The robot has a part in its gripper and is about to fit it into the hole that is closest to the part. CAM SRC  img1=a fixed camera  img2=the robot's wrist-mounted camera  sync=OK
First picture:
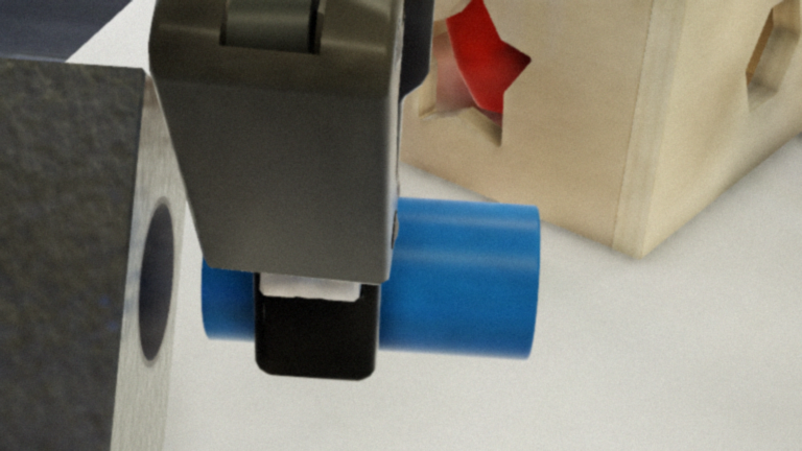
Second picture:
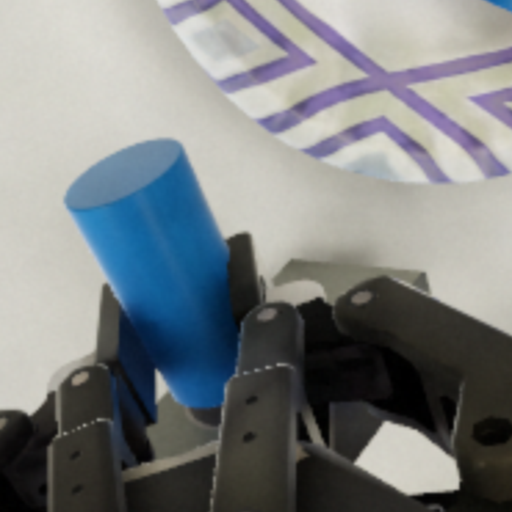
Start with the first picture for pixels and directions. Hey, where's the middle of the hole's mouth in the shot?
(157, 281)

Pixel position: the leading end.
(214, 262)

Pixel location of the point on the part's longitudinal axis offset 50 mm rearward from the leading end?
(479, 279)

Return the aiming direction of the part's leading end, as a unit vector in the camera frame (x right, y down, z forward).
[-1.00, -0.06, 0.02]

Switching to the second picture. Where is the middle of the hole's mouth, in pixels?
(238, 387)

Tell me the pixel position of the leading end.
(221, 370)

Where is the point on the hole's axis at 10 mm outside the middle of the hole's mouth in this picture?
(225, 360)

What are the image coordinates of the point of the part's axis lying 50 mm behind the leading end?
(141, 210)

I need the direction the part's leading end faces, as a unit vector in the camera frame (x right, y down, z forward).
[0.39, 0.73, 0.57]

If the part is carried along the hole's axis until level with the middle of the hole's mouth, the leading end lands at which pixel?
(236, 399)

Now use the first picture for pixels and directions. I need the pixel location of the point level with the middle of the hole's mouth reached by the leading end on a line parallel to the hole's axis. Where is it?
(156, 258)

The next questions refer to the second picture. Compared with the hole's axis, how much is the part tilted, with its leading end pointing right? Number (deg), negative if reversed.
1

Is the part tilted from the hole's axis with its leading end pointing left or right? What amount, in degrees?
Right, 1 deg

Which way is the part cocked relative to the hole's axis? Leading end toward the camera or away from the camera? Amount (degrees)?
0 deg

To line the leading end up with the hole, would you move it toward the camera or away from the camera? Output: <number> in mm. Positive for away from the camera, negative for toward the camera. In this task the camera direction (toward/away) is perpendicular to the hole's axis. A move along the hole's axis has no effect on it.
4.5

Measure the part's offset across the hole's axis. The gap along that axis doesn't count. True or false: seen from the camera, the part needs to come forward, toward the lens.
False

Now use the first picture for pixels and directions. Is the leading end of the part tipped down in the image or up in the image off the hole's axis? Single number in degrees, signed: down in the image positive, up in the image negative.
1
